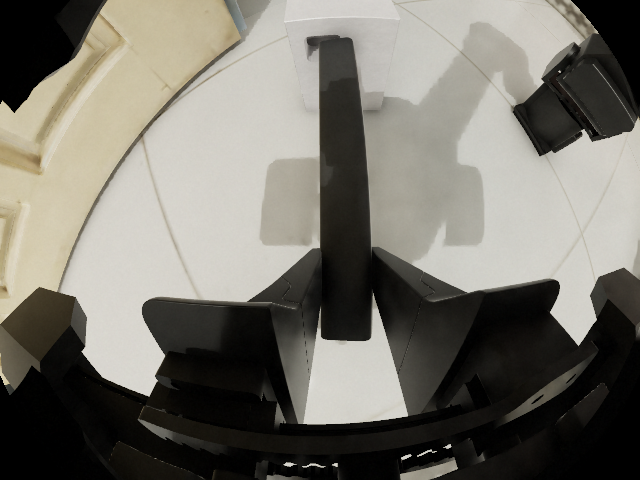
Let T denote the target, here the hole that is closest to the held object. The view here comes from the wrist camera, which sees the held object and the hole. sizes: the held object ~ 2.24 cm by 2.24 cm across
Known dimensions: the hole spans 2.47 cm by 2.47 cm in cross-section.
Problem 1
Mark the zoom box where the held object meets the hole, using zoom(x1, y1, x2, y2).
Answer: zoom(250, 0, 400, 150)
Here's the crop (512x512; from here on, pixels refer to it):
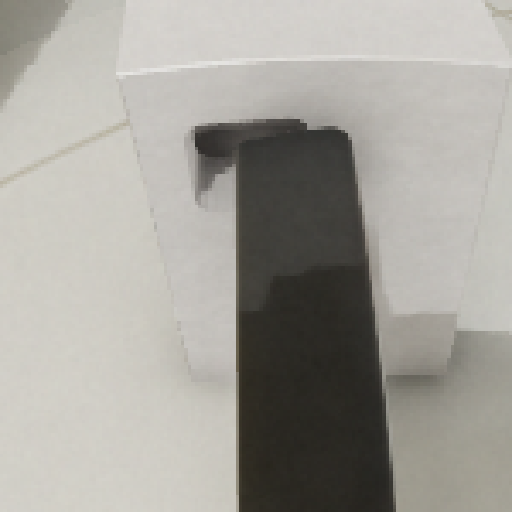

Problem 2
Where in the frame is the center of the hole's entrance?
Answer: [251, 166]

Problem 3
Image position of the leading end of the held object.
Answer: [299, 172]

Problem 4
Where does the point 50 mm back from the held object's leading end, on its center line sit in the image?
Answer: [313, 352]

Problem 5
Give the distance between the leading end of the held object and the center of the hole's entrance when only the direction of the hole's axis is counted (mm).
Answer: 3 mm

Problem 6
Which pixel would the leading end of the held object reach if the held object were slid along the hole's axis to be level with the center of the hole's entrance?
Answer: [298, 164]

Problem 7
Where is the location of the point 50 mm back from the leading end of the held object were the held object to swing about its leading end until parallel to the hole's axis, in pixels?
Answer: [318, 355]

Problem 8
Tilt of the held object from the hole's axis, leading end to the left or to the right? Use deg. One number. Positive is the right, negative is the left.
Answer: +0.9

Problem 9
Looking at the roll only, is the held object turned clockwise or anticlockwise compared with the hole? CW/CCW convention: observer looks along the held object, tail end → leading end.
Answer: anticlockwise

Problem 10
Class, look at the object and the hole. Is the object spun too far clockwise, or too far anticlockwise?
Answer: anticlockwise

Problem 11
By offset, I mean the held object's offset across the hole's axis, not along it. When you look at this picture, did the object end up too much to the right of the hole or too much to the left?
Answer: right

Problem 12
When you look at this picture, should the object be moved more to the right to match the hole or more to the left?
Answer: left

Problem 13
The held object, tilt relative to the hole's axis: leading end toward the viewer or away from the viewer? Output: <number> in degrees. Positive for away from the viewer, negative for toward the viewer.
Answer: +0.8

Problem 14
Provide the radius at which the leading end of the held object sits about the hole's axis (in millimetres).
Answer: 9 mm
